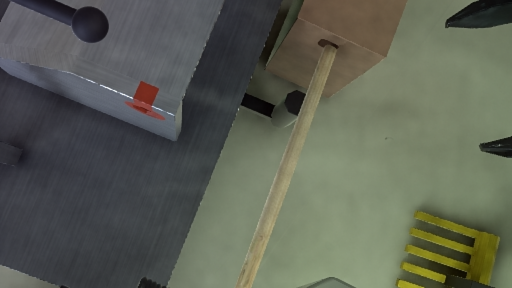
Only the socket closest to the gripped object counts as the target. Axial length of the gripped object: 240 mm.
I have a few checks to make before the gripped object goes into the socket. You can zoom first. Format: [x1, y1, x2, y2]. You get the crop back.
[300, 20, 400, 120]
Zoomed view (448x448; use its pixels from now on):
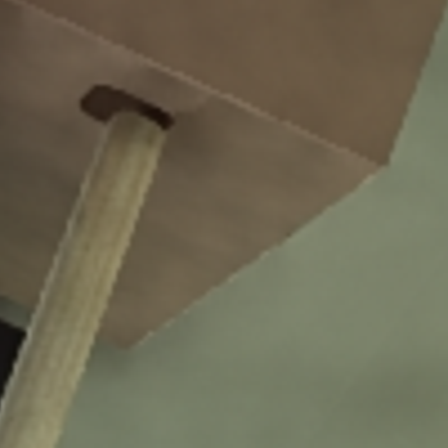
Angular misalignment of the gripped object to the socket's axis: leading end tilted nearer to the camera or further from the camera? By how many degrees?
24.2° further
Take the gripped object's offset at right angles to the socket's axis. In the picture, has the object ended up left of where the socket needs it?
No
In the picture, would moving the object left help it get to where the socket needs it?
Yes
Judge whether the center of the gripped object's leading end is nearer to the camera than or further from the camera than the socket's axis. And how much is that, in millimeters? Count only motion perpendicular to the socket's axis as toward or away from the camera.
3.6 mm nearer
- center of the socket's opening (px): (125, 112)
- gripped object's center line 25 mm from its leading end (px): (87, 260)
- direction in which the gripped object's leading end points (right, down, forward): [0.32, -0.76, 0.56]
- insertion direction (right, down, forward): [0.37, -0.91, 0.17]
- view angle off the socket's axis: 66.7°
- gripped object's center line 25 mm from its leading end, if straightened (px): (69, 298)
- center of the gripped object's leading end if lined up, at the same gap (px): (115, 138)
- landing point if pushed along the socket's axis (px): (144, 108)
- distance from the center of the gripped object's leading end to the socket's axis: 4.2 mm
